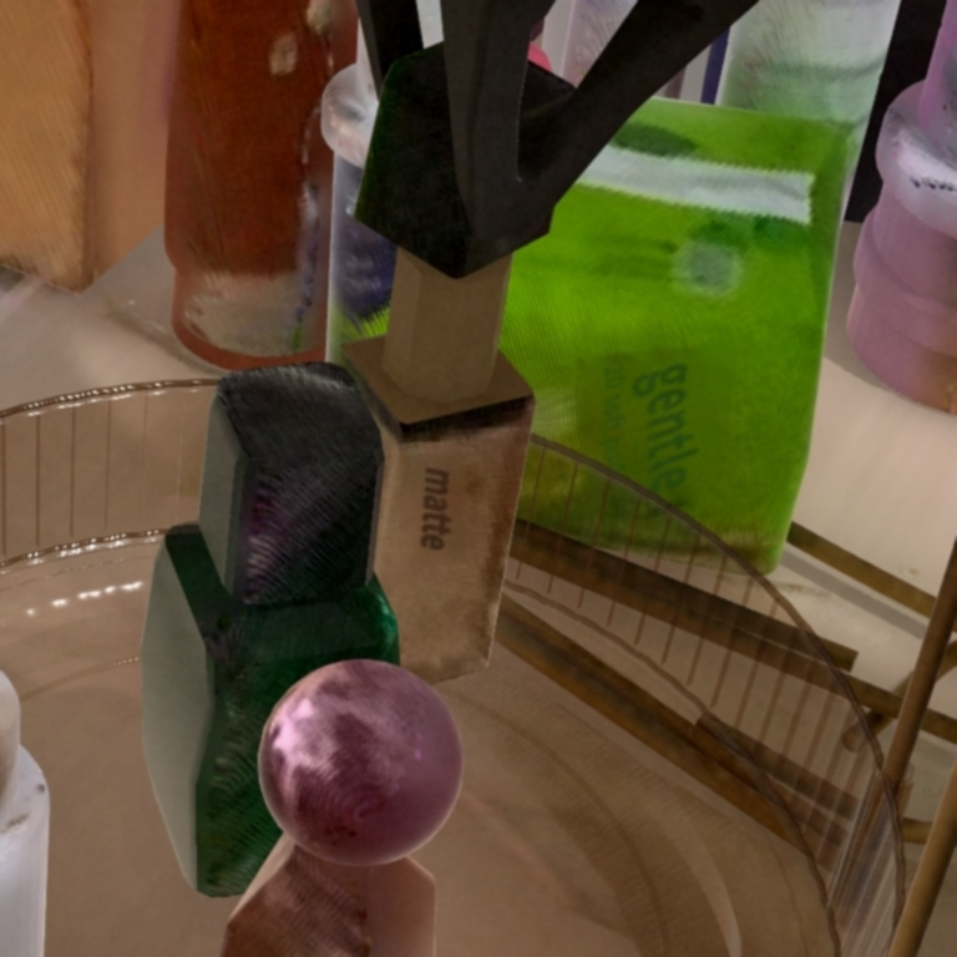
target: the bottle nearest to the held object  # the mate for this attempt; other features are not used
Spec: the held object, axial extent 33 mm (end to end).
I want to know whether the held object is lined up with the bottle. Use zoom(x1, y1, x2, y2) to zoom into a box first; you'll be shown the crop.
zoom(280, 70, 630, 420)
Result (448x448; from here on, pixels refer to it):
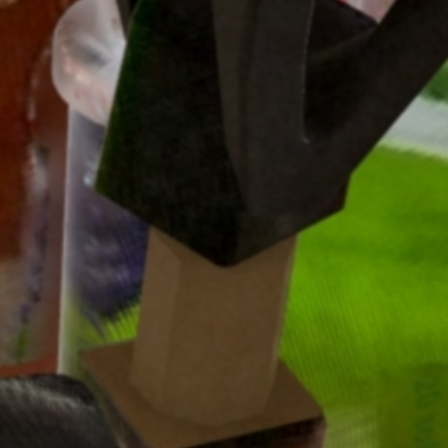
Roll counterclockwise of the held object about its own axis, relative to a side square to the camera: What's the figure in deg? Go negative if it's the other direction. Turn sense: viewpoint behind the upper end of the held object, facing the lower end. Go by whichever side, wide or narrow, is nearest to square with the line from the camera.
-33
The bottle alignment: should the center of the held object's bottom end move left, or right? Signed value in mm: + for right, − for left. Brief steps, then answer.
Lower end at (219, 196), bottle at (225, 229)
Gap along the axis ≈ 5.3 mm
Pushed straight on, it lands at (215, 224)
Its miss has a component of 10.2 px left
Scale that way ≈ 6.45 px/mm
Offset = 10.2 / 6.45 = 1.6 mm
Final answer: +1.6
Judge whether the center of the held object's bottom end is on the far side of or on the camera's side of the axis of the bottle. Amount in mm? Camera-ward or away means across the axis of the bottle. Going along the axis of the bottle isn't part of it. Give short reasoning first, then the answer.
Lower end at (219, 196), bottle at (225, 229)
Gap along the axis ≈ 5.3 mm
Pushed straight on, it lands at (215, 224)
Its miss has a component of 3.1 px away from the camera
Scale that way ≈ 3.67 px/mm
Offset = 3.1 / 3.67 = 0.8 mm
Final answer: far side, 0.8 mm
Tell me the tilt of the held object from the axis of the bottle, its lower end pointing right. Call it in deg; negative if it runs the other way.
-3
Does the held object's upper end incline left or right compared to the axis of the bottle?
right
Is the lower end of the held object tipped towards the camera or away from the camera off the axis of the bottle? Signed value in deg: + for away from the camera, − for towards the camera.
-3
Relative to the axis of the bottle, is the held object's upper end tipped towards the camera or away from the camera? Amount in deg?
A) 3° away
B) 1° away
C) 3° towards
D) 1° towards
A
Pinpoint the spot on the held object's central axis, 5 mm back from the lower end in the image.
(225, 169)
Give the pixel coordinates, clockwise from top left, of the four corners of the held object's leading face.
(87, 186), (215, 127), (349, 206), (225, 270)
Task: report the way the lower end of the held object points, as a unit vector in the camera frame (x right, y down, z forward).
[-0.19, 0.78, 0.59]
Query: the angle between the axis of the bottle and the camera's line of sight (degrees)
55°
